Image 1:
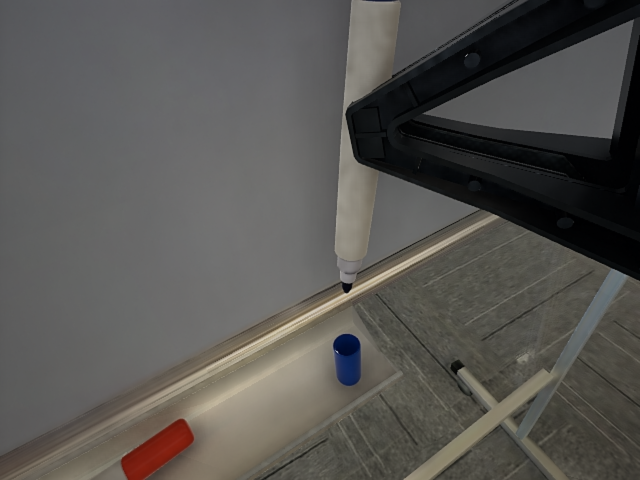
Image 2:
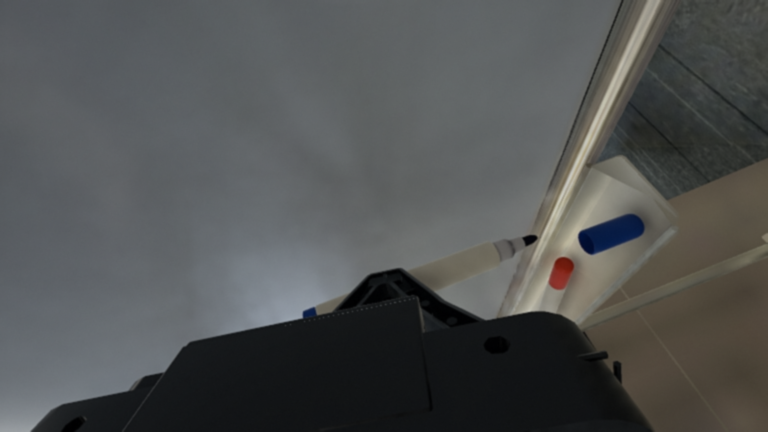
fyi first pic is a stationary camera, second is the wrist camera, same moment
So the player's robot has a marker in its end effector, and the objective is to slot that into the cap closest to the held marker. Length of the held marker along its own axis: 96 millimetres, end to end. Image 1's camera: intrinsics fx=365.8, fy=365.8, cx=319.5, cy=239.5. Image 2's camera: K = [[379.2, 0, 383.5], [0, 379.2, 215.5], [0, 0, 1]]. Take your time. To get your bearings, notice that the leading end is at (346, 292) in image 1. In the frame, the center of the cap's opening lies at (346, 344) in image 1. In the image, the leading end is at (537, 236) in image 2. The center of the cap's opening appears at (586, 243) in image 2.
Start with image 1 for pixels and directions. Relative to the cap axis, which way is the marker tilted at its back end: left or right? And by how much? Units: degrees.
right, 6°
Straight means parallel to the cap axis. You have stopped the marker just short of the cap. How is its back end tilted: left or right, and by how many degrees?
Right, 6°
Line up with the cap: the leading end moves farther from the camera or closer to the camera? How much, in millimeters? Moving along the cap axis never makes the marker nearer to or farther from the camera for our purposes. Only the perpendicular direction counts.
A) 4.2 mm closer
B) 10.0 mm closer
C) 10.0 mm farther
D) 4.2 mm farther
B
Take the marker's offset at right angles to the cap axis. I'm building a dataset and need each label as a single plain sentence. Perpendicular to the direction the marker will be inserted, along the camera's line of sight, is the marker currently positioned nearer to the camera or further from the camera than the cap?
It is positioned further from the camera.
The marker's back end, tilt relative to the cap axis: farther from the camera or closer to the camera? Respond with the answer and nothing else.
farther
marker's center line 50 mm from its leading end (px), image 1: (358, 171)
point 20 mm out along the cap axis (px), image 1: (344, 312)
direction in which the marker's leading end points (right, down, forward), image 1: [-0.03, 0.78, 0.63]
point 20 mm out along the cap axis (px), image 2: (542, 261)
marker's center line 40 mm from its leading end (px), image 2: (447, 271)
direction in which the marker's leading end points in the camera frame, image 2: [0.93, -0.32, 0.17]
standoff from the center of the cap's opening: 18.8 mm
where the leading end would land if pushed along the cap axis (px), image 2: (578, 220)
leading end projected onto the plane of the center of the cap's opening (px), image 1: (347, 323)
